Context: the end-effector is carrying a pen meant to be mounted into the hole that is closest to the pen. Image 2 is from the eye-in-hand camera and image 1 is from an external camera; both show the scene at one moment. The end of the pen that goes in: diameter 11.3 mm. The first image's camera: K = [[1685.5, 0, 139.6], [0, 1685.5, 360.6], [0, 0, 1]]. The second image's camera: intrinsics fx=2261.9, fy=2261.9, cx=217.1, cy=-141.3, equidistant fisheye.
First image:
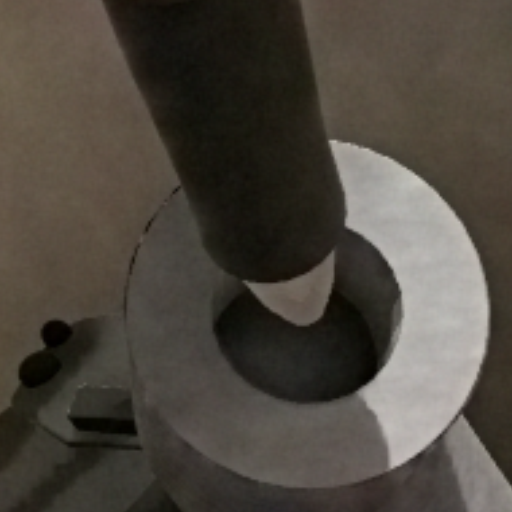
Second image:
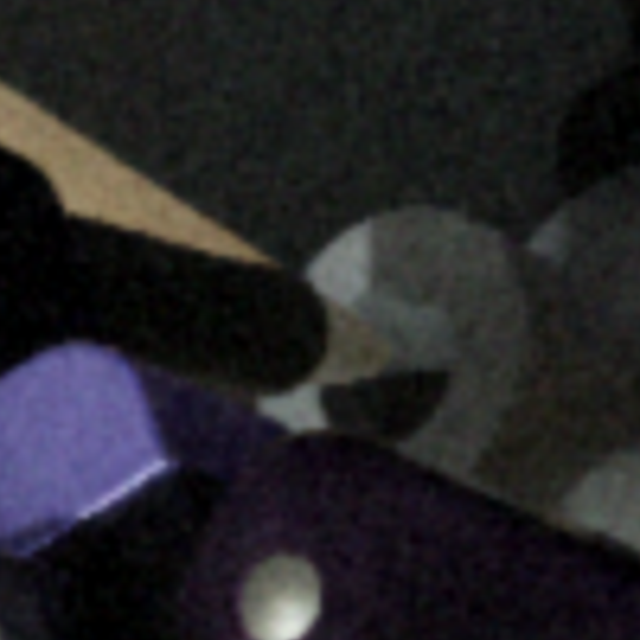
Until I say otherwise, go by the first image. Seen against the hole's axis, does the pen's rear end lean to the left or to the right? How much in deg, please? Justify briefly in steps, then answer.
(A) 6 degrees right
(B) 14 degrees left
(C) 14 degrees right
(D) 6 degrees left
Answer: Leading end at [303, 306]
30 mm back along its center line: [243, 139]
If it were straight, that would be at [337, 192]
The difference has a component of 105.8 px to the left
At about 14.62 px/mm, that's 105.8 / 14.62 = 7.2 mm
Its rear end leans asin(7.2 / 30) = 14° that way, so its leading end points to the right
Answer: B
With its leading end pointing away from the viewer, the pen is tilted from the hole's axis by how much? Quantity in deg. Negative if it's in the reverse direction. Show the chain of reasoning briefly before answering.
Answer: Leading end at [303, 306]
30 mm back along its center line: [243, 139]
If it were straight, that would be at [337, 192]
The difference has a component of 30.7 px away from the viewer
At about 13.87 px/mm, that's 30.7 / 13.87 = 2.2 mm
Its rear end leans asin(2.2 / 30) = 4° that way, so its leading end points toward the viewer
Answer: -4
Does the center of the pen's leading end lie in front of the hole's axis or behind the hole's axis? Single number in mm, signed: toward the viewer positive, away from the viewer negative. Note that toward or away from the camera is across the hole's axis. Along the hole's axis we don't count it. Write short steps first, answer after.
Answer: The first image: leading end at [303, 306], hole at [306, 309]
The second image: leading end at [374, 355], hole at [385, 364]
Let g be the gap along the axis, d the offset away from the first image's camera, and s the offset to the right in the first image
s ≈ -0.3 mm
In the first image it looks 0.2 mm out along the axis: 0.26 g + 0.96 d = 0.2
In the second image it looks 1.3 mm out along the axis: 0.68 g + 0.07 d + 0.73 s = 1.3
Solving: g = 2.3 mm, d = -0.4 mm
Answer: 0.4
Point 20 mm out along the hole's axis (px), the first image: [327, 241]
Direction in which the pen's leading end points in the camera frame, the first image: [0.23, 0.35, 0.91]
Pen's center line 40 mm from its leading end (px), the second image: [125, 298]
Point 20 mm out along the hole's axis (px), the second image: [243, 302]
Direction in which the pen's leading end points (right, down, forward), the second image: [0.54, 0.29, 0.79]
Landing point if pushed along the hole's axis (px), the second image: [389, 361]
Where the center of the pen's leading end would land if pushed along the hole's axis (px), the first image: [301, 312]
